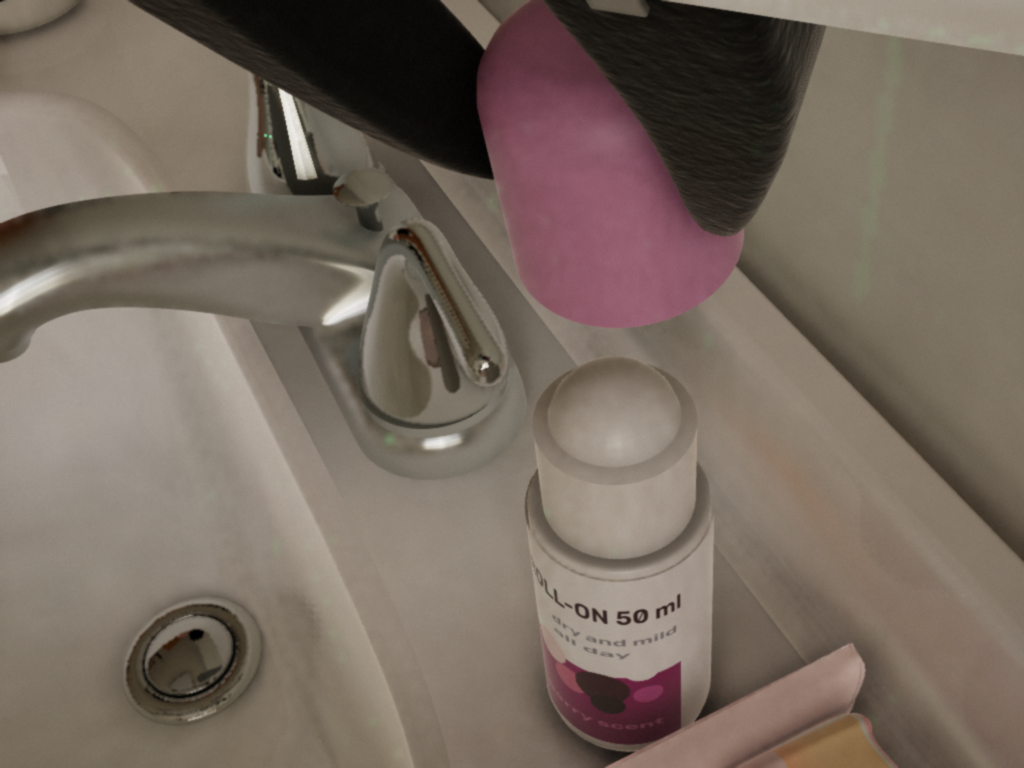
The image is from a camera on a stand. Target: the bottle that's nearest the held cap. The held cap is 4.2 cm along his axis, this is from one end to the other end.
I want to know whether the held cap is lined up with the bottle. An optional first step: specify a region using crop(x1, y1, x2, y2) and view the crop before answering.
crop(400, 60, 850, 510)
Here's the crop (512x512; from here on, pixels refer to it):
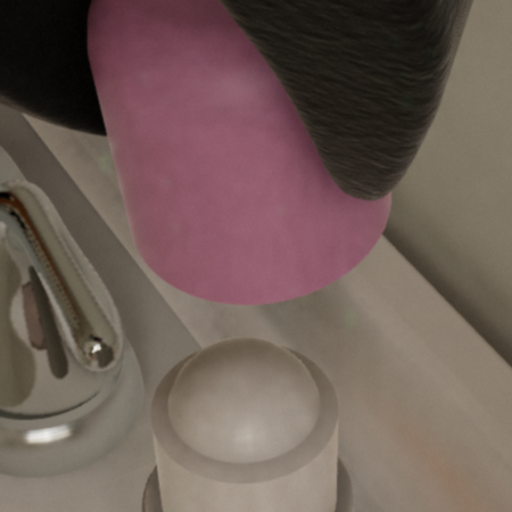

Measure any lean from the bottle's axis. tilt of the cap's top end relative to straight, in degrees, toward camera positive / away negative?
+5°

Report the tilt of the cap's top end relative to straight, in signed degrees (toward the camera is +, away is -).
+5°

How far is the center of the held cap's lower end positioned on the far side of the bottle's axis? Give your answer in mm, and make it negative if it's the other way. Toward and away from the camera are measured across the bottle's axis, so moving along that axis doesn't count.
1

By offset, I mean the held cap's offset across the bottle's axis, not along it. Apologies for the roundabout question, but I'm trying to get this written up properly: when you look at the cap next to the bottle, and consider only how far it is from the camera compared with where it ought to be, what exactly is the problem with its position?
It's too far from the camera

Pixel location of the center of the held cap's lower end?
[258, 204]

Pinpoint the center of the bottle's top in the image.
[241, 362]

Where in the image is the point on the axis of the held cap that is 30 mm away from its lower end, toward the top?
[233, 39]

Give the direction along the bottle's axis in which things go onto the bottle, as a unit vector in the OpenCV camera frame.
[0.09, 0.67, 0.74]

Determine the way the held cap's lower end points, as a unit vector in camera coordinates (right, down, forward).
[0.18, 0.60, 0.78]

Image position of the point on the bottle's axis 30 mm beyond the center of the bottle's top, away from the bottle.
[233, 219]

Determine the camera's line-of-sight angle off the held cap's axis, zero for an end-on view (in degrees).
44 deg

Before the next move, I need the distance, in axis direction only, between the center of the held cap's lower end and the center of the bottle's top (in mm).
31 mm

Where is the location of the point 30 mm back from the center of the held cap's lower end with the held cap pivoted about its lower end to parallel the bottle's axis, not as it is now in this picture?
[252, 24]

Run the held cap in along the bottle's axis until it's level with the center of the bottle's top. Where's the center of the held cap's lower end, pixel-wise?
[264, 355]
